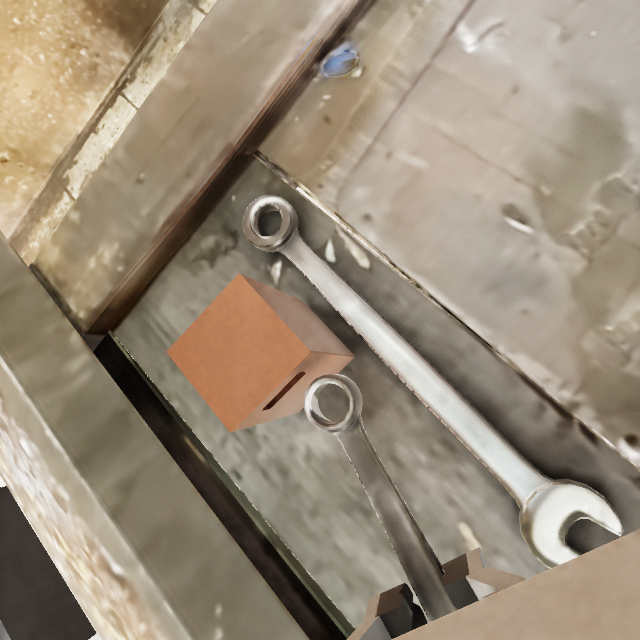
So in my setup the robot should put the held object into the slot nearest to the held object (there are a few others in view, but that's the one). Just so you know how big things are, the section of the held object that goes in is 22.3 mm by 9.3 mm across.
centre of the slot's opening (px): [284, 390]
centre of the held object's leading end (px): [319, 377]
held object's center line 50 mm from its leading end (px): [382, 496]
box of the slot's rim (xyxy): [260, 371, 307, 411]
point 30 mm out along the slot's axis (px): [332, 446]
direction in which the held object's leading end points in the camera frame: [-0.47, -0.84, 0.26]
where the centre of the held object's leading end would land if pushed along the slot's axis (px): [307, 364]
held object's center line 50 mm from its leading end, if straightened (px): [409, 477]
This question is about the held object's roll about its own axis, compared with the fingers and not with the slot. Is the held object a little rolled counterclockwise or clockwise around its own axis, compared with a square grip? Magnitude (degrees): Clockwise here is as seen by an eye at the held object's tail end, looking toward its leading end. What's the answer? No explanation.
counterclockwise, 6 degrees
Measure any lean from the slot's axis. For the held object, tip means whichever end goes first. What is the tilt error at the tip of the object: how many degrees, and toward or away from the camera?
2° toward the camera
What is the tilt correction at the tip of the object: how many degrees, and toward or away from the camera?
2° away from the camera
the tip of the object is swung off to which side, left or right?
right
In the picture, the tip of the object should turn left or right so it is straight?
left
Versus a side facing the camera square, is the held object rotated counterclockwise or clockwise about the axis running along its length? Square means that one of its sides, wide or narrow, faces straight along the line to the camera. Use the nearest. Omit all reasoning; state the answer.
counterclockwise
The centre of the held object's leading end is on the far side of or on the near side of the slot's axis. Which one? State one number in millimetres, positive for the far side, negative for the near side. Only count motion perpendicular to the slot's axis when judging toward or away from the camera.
-9.1
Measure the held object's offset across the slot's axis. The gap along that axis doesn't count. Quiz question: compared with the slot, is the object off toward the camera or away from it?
Toward it
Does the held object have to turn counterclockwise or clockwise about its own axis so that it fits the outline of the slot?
clockwise
